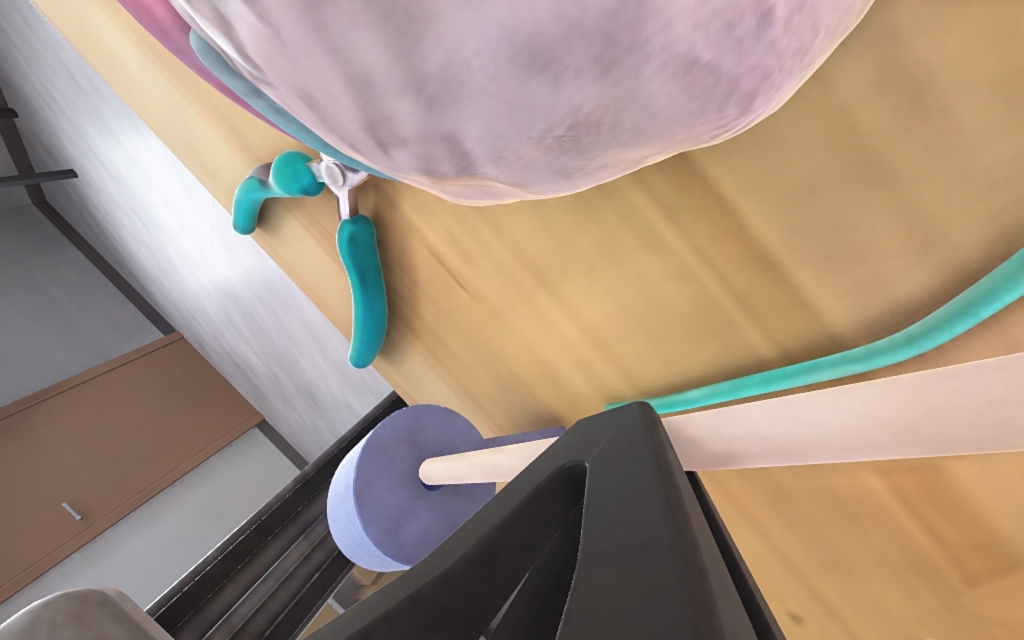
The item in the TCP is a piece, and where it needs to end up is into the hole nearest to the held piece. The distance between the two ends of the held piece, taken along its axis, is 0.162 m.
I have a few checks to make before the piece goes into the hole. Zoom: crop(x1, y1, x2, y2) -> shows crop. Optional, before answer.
crop(360, 410, 470, 520)
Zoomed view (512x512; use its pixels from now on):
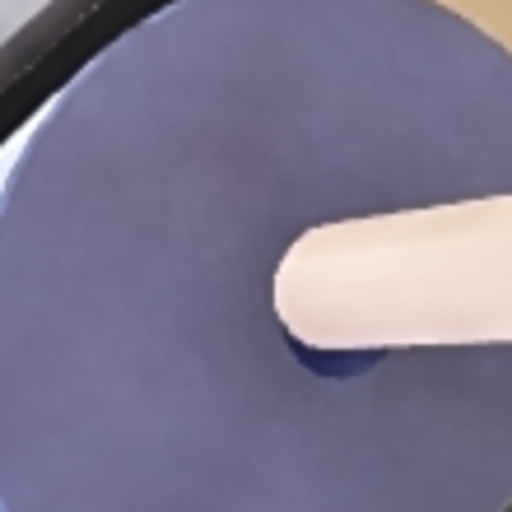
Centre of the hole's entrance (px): (340, 308)
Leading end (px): (309, 288)
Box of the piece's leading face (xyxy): [265, 238, 352, 339]
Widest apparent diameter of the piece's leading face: 101 px
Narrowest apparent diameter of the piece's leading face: 84 px
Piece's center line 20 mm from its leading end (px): (452, 269)
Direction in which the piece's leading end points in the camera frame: [-0.60, 0.36, 0.71]
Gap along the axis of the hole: 9.8 mm
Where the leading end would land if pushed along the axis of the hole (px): (254, 317)
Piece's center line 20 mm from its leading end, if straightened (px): (442, 216)
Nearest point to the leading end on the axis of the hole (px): (397, 279)
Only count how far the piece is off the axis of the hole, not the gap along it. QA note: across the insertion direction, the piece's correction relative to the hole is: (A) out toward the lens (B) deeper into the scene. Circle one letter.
B
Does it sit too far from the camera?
No.
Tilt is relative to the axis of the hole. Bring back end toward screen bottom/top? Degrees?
Toward screen top, 9°
